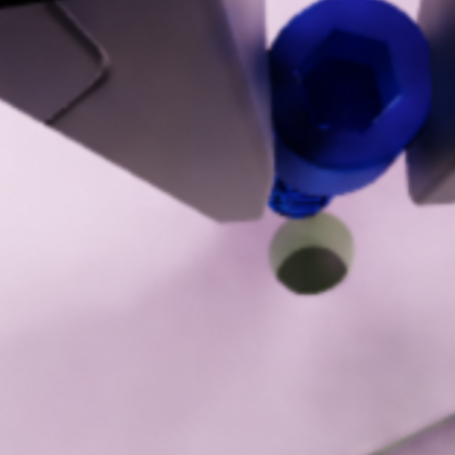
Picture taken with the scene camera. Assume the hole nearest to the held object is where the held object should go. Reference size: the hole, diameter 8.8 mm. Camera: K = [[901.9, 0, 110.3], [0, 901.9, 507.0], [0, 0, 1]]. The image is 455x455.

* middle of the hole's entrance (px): (311, 253)
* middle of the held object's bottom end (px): (297, 179)
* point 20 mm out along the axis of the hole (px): (310, 193)
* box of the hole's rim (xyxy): [269, 211, 353, 294]
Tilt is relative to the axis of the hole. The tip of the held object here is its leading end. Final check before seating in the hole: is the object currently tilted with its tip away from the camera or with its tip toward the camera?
It is tilted with its tip 5.0° away from the camera.
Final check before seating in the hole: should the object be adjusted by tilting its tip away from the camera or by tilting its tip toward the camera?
It should be adjusted by tilting its tip 5.0° toward the camera.
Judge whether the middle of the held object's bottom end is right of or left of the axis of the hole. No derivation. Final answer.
left
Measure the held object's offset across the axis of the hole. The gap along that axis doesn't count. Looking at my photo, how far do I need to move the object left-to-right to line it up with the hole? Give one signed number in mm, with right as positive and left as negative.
+1 mm
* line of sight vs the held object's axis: 16.4 degrees
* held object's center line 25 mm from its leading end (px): (345, 92)
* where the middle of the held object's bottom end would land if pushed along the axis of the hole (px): (298, 192)
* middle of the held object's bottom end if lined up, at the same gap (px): (311, 242)
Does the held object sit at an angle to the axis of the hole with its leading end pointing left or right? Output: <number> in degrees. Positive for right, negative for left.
-9.1
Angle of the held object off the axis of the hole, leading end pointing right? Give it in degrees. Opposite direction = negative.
-9.1
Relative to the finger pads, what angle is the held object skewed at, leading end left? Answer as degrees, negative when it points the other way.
3.1
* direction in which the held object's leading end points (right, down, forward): [0.06, -0.09, 0.99]
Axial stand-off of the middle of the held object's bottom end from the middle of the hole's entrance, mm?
Hard to tell when looking along the axis: about 0 to 11 mm. A look from the side would help.
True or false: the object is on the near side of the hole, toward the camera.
False
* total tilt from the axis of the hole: 10.4 degrees
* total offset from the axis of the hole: 7 mm
